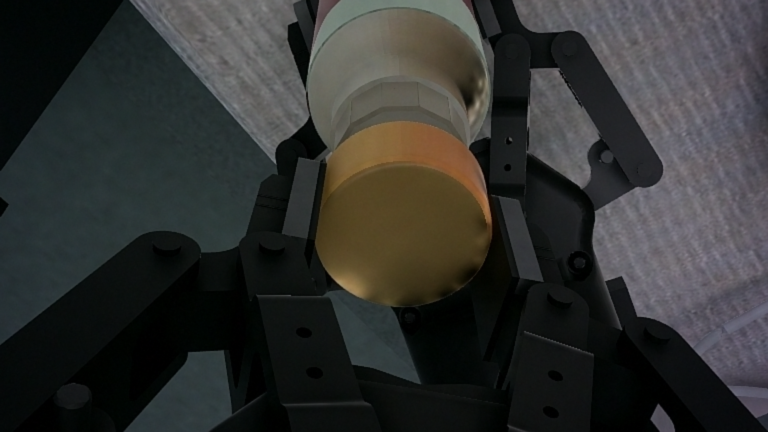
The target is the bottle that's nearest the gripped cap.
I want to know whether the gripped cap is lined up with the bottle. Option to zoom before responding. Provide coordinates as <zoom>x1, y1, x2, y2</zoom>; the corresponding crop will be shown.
<zoom>240, 30, 500, 290</zoom>
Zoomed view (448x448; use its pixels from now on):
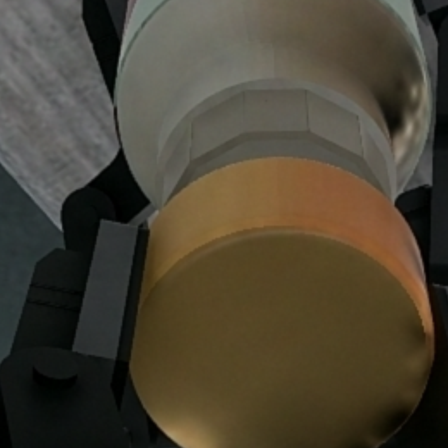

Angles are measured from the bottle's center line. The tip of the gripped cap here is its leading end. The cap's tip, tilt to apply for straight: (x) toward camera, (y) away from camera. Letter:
x

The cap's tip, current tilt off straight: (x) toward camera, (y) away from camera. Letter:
y

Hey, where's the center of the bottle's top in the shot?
(277, 235)

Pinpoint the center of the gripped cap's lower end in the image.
(278, 287)

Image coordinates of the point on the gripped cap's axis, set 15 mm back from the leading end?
(280, 345)

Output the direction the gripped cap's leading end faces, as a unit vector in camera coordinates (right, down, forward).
[0.00, -0.53, 0.85]

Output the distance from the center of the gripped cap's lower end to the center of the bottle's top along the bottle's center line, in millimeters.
13 mm

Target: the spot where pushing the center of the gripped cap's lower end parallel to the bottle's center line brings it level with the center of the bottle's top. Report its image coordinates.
(277, 239)
